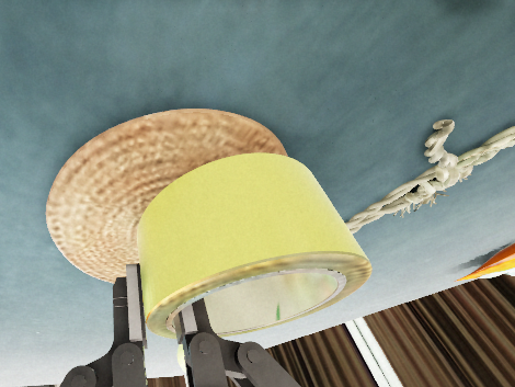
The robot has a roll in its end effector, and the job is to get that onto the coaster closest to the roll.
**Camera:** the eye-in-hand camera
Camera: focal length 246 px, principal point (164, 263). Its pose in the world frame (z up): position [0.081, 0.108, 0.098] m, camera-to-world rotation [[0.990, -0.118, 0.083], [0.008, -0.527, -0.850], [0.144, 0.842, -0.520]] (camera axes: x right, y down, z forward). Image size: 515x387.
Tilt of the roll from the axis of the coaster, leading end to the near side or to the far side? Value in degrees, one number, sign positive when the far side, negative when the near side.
-1
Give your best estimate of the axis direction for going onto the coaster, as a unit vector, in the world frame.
[0.00, 0.00, -1.00]
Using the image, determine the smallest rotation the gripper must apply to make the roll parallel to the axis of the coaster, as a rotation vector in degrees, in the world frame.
[-2, 0, 0]
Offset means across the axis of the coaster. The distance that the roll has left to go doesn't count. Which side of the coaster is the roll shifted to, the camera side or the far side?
The camera side, 10.8 mm.
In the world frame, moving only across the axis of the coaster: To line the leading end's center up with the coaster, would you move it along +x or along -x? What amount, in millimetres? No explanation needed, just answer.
-x, 24.8 mm
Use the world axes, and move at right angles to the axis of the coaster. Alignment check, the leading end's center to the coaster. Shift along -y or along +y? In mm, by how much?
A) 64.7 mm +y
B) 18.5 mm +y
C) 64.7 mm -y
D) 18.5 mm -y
D
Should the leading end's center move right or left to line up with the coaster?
left
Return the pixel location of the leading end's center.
(222, 229)
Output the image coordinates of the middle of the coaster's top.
(175, 234)
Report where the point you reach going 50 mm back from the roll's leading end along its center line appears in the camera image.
(249, 311)
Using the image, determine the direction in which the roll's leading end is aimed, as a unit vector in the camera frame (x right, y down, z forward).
[-0.14, -0.86, 0.50]
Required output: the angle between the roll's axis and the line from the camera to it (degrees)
56 deg
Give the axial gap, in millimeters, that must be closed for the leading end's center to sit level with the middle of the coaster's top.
14.5 mm
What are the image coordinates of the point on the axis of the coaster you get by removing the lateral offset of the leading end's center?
(178, 252)
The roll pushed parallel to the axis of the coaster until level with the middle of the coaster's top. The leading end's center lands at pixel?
(216, 211)
